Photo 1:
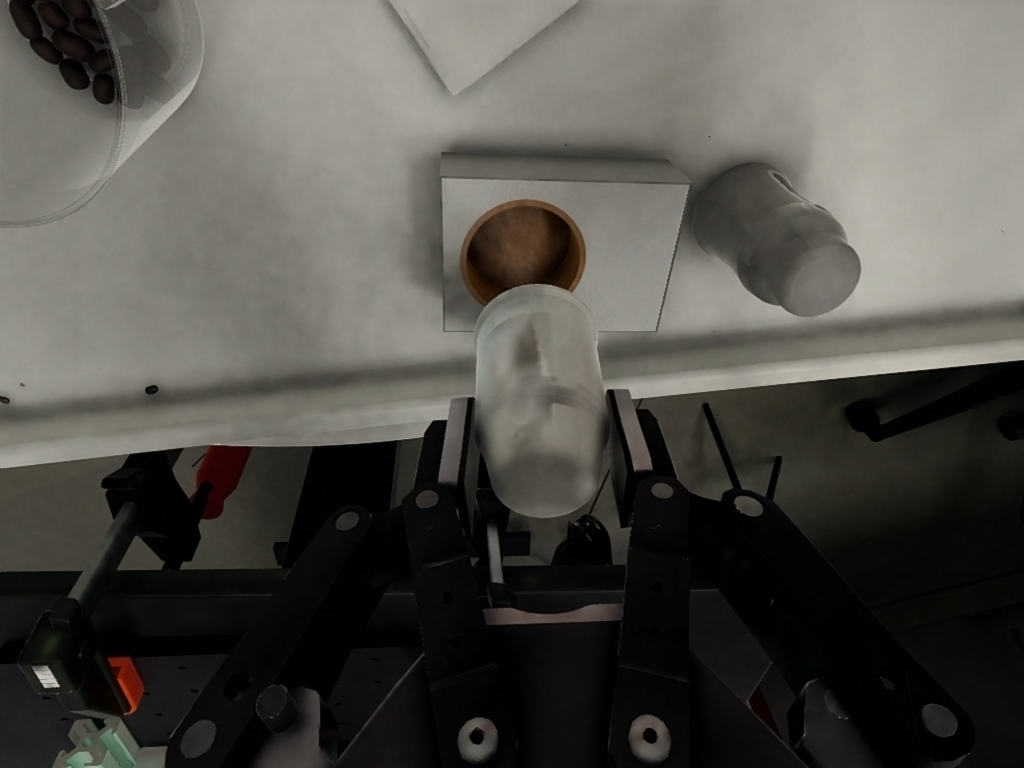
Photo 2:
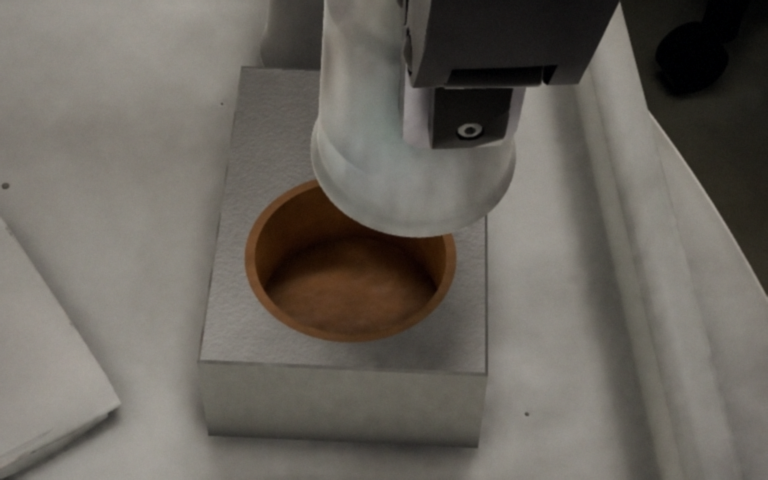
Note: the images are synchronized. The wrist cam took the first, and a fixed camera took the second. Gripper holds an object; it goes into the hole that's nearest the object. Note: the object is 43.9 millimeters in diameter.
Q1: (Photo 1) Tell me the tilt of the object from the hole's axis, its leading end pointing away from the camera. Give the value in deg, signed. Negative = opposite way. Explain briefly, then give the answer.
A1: Leading end at [535, 337]
50 mm back along its center line: [542, 433]
If it were straight, that would be at [556, 429]
The difference has a component of 1.5 px farther from the camera
At about 2.57 px/mm, that's 1.5 / 2.57 = 0.6 mm
Its back end leans asin(0.6 / 50) = 1° that way, so its leading end points closer to the camera
Answer: -1

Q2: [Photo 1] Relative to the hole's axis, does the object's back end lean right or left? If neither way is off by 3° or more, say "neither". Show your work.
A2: Leading end at [535, 337]
50 mm back along its center line: [542, 433]
If it were straight, that would be at [556, 429]
The difference has a component of 14.9 px left
At about 3.47 px/mm, that's 14.9 / 3.47 = 4.3 mm
Its back end leans asin(4.3 / 50) = 5° that way, so its leading end points right
Answer: Left

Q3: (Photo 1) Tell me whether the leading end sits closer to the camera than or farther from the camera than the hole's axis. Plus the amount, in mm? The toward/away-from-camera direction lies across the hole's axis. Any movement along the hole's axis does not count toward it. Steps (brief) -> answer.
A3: Photo 1: leading end at [535, 337], hole at [523, 262]
Photo 2: leading end at [412, 154], hole at [350, 254]
Let g be the gap along the axis, d the offset away from photo 1's camera, and s the offset to the right in photo 1
s ≈ -2.0 mm
In photo 1 it looks 26.6 mm out along the axis: 0.43 g + 0.9 d + 0.01 s = 26.6
In photo 2 it looks 21.4 mm out along the axis: 0.61 g + 0.17 d + 0.77 s = 21.4
Solving: g = 33.9 mm, d = 13.4 mm
Answer: Farther, 13.4 mm

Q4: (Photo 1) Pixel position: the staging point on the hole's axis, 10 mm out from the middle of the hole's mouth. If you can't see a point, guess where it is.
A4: [526, 273]

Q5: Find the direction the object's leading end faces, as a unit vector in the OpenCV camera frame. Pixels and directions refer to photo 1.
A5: [-0.01, -0.62, 0.78]

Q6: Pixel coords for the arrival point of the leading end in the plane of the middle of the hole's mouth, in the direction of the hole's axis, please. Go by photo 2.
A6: [408, 251]

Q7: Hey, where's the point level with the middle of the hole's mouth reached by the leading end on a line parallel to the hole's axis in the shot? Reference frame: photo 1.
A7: [525, 292]
